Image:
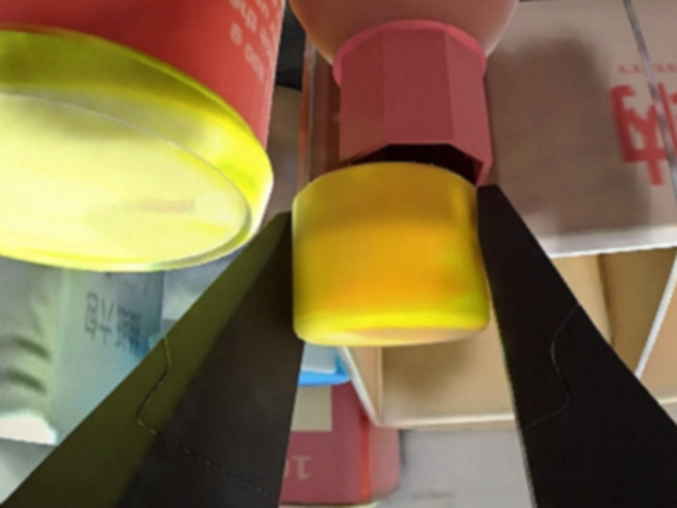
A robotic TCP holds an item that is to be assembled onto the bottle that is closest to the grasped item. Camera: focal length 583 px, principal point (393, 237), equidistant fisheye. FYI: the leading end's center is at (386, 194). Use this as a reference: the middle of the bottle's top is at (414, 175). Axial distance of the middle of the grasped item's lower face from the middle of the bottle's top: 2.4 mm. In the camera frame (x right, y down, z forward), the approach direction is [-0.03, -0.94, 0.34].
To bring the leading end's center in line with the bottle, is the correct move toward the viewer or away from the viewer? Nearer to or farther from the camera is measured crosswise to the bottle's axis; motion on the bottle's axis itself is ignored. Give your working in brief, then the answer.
Leading end at (386, 194), bottle at (414, 175)
Gap along the axis ≈ 2.4 mm
Pushed straight on, it lands at (385, 182)
Its miss has a component of 6.2 px away from the viewer
Scale that way ≈ 2.33 px/mm
Offset = 6.2 / 2.33 = 2.7 mm
So: Toward

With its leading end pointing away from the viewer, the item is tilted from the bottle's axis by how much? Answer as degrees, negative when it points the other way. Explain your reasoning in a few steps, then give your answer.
If it were straight, the item would be seen about 66° from end-on
It's seen about 70° from end-on
Its tail end leans 70 - 66 = 4° away from the viewer, so its leading end points toward the viewer
So: -4

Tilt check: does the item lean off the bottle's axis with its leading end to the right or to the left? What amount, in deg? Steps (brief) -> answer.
Leading end at (386, 194)
20 mm back along its center line: (390, 301)
If it were straight, that would be at (388, 300)
The difference has a component of 1.9 px to the right
At about 5.74 px/mm, that's 1.9 / 5.74 = 0.3 mm
Its tail end leans asin(0.3 / 20) = 1° that way, so its leading end points to the left
So: Left, 1°

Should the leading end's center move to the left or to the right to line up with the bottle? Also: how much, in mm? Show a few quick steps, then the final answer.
Leading end at (386, 194), bottle at (414, 175)
Gap along the axis ≈ 2.4 mm
Pushed straight on, it lands at (385, 182)
Its miss has a component of 29.4 px to the left
Scale that way ≈ 5.44 px/mm
Offset = 29.4 / 5.44 = 5.4 mm
So: Right, 5.4 mm

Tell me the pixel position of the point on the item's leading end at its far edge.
(388, 221)

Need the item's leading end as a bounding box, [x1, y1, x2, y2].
[296, 158, 475, 221]

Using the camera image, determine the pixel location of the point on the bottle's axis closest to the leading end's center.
(415, 187)
